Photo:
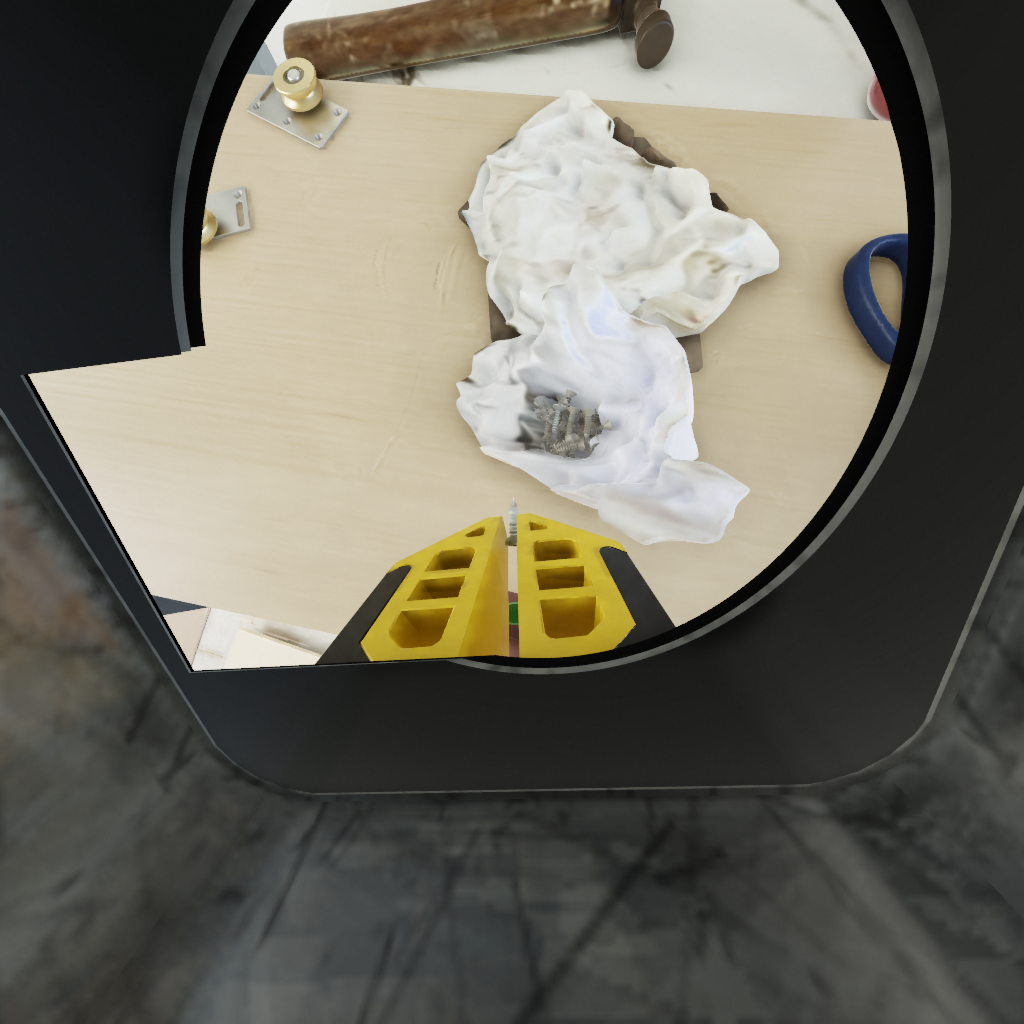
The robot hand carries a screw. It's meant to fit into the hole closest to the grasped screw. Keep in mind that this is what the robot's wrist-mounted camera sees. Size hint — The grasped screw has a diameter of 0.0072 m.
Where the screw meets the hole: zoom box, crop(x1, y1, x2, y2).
crop(450, 500, 630, 680)
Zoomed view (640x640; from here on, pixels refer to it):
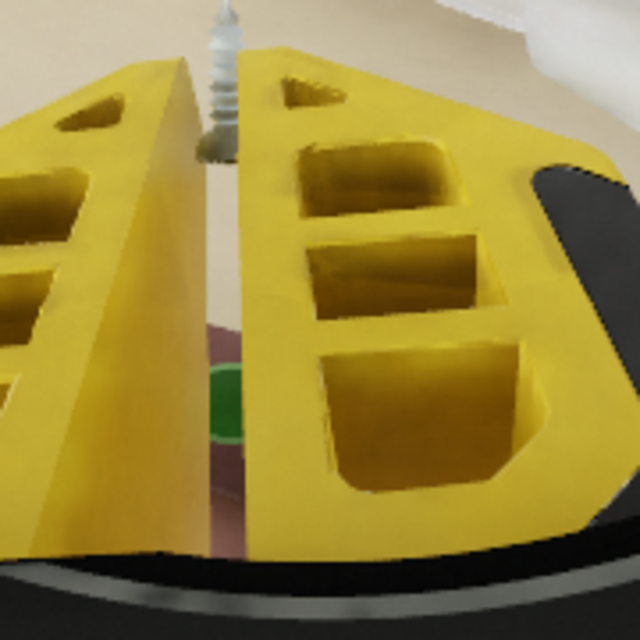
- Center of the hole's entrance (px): (232, 401)
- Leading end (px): (227, 160)
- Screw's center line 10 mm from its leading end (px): (226, 58)
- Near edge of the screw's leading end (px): (228, 171)
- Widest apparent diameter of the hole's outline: 102 px
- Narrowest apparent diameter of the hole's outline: 68 px
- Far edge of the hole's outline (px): (230, 368)
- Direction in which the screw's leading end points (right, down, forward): [0.01, 0.98, 0.19]
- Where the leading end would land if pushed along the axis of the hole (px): (239, 402)
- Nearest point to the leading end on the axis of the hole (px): (218, 159)

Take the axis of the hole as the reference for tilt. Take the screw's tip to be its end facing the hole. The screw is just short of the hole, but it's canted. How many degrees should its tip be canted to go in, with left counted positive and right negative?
-3°

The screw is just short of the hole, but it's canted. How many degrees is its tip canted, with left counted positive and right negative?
+3°

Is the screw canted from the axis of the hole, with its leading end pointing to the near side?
Yes

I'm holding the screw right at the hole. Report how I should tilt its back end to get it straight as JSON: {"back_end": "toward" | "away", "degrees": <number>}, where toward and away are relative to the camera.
{"back_end": "toward", "degrees": 11}
